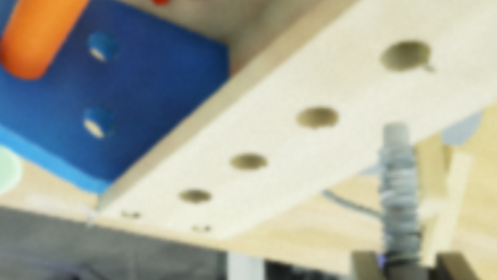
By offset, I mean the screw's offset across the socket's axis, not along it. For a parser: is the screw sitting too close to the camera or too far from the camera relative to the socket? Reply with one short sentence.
It is too far from the camera.
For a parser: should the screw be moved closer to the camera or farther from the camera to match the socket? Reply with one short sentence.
It should be moved closer to the camera.
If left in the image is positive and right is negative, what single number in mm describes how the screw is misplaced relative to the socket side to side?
+4.8 mm
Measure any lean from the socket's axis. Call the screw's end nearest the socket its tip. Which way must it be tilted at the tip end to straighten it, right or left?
left
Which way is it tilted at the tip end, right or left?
right
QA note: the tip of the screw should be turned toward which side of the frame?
Left
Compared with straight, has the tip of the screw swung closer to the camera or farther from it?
closer
